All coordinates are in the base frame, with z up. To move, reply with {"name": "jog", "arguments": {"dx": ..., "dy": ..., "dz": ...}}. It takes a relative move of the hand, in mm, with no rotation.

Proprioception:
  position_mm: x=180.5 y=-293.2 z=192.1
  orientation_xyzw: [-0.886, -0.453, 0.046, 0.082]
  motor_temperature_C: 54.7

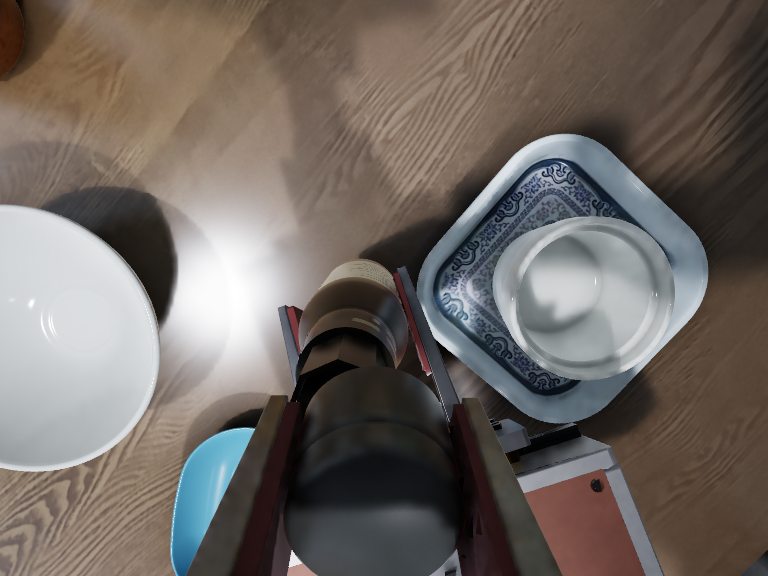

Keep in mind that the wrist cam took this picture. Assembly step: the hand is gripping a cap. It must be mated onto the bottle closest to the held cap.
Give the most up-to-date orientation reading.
[-0.886, -0.453, 0.046, 0.082]
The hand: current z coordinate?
192.1
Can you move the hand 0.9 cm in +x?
{"name": "jog", "arguments": {"dx": 9.0, "dy": 0.0, "dz": 0.0}}
